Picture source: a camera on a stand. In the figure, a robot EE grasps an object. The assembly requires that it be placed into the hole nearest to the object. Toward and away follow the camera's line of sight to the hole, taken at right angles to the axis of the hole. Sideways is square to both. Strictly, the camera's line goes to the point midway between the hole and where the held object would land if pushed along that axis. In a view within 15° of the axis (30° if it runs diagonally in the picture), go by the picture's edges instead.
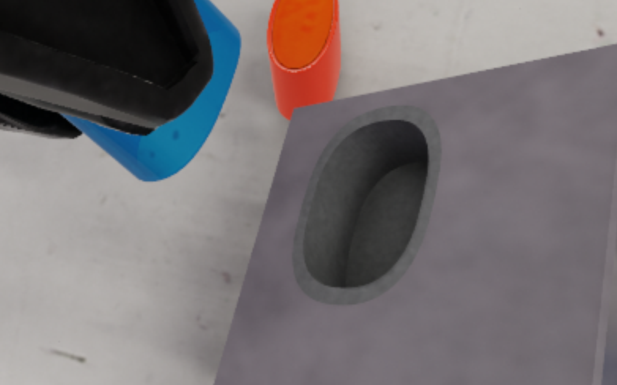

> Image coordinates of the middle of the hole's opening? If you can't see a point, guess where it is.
(363, 200)

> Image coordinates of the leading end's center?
(186, 101)

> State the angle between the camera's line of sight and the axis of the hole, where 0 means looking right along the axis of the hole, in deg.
43

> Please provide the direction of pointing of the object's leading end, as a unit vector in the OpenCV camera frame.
[0.65, 0.49, 0.59]

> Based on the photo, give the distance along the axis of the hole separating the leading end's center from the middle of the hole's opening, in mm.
41

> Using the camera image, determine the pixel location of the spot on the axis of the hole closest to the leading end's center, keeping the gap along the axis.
(216, 64)

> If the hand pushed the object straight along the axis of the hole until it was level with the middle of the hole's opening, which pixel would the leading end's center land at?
(337, 229)

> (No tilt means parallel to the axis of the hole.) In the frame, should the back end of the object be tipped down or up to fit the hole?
down

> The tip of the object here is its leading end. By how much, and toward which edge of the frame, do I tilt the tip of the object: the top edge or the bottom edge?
2° toward the top edge

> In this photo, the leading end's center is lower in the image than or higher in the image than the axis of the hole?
Lower

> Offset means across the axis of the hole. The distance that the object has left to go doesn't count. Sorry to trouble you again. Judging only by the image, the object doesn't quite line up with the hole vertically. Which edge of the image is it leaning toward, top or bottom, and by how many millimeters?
Bottom, 7 mm
